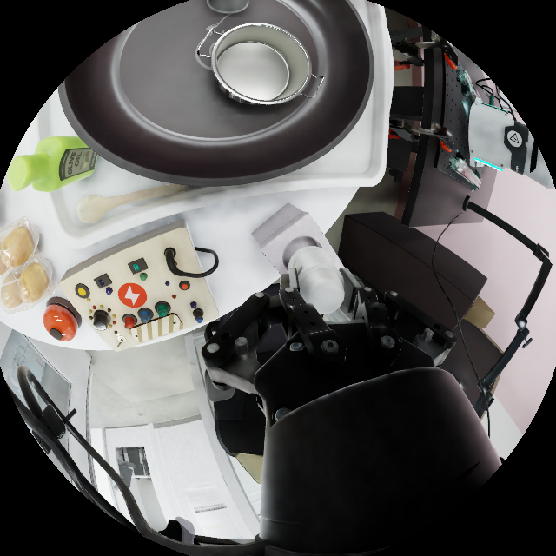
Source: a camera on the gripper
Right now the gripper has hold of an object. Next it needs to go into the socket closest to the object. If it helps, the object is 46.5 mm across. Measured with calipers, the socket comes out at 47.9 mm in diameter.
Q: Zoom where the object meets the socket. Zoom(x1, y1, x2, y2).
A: zoom(270, 200, 380, 310)
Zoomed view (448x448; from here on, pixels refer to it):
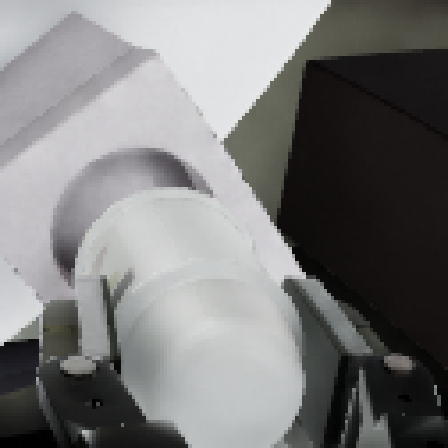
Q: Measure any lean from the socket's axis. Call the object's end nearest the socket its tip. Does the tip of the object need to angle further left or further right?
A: Further left
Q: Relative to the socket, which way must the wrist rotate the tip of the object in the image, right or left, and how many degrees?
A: Left, 6 degrees
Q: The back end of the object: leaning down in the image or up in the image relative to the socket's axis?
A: Up
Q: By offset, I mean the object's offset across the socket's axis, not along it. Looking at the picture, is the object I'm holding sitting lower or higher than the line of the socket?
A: lower
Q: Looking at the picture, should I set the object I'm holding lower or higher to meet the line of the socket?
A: higher
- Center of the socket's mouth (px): [137, 232]
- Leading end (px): [166, 278]
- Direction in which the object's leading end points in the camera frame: [0.00, -0.34, 0.94]
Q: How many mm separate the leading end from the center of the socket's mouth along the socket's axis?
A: Can't tell exactly from this far: about 11 to 35 mm. A closer look would help.
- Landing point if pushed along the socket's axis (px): [142, 248]
